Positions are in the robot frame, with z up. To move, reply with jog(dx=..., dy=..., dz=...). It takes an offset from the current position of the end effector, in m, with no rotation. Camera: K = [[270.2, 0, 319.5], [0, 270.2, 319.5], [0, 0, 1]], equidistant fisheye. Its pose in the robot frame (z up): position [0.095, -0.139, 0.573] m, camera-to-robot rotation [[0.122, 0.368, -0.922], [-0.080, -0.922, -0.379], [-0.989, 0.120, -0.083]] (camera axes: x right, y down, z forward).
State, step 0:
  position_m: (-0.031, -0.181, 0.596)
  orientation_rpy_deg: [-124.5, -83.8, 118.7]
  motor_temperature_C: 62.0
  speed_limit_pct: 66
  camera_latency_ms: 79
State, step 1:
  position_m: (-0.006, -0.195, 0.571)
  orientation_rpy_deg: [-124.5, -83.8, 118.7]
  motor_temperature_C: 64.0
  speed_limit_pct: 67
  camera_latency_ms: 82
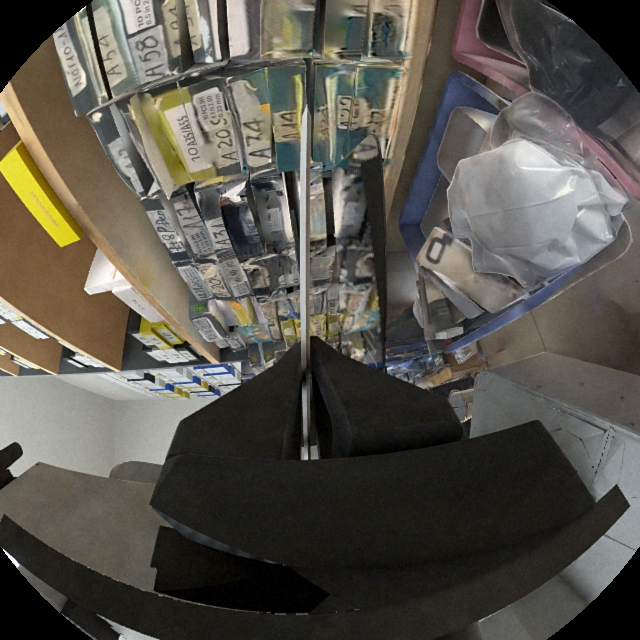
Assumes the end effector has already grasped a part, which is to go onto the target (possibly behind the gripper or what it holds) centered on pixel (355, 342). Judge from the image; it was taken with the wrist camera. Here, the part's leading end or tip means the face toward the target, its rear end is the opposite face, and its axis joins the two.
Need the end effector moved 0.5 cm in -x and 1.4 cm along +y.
jog(dx=-0.005, dy=0.014, dz=0.000)
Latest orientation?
[-124.5, -83.8, 118.7]
